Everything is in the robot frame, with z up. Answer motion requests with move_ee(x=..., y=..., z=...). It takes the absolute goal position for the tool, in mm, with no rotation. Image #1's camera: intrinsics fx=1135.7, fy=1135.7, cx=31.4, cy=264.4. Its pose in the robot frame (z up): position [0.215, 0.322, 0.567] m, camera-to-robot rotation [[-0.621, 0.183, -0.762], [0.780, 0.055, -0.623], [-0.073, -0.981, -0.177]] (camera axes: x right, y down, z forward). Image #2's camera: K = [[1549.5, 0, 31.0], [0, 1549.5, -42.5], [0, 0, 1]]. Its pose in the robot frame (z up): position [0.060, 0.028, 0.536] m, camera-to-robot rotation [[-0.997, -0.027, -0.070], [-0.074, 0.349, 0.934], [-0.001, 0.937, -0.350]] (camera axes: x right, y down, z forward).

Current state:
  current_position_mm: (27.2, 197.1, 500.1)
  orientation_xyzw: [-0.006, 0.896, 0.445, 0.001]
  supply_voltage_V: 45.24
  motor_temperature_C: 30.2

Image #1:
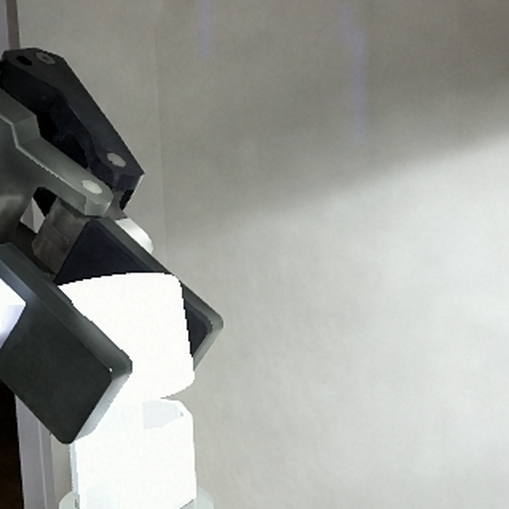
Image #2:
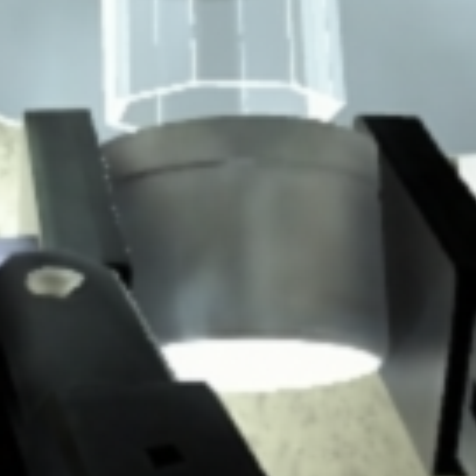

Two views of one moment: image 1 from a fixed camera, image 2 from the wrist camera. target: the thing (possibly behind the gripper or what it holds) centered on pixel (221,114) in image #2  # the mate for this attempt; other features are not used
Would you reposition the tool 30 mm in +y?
move_ee(x=27.2, y=227.1, z=500.1)
